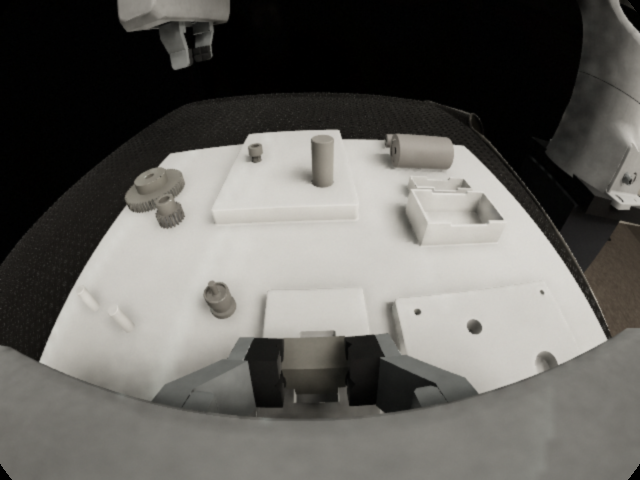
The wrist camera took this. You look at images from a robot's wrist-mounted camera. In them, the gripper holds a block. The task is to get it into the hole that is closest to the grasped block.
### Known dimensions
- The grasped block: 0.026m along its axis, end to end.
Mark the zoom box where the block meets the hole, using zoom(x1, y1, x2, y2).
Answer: zoom(270, 340, 370, 440)
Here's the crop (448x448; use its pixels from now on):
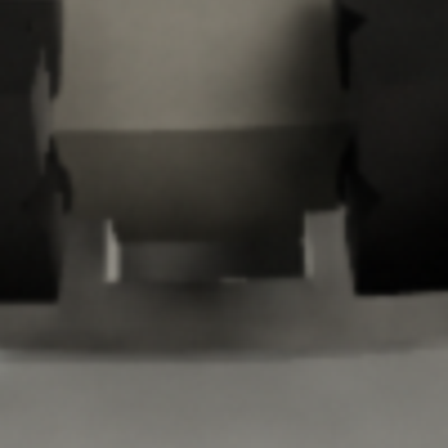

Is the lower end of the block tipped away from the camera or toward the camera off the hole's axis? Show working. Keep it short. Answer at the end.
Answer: Lower end at (208, 201)
20 mm back along its center line: (201, 94)
If it were straight, that would be at (201, 130)
The difference has a component of 36.4 px away from the camera
At about 12.09 px/mm, that's 36.4 / 12.09 = 3.0 mm
Its tail end leans asin(3.0 / 20) = 9° that way, so its lower end points toward the camera
=> toward

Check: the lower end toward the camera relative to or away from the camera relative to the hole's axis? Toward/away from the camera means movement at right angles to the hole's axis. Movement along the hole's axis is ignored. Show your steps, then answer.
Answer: Lower end at (208, 201), hole at (208, 229)
Gap along the axis ≈ 4.4 mm
Pushed straight in, it lands at (209, 214)
Its miss has a component of 15.3 px away from the camera
Scale that way ≈ 10.04 px/mm
Offset = 15.3 / 10.04 = 1.5 mm
=> away
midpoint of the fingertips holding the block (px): (200, 61)
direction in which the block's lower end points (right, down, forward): [0.02, 0.82, 0.57]
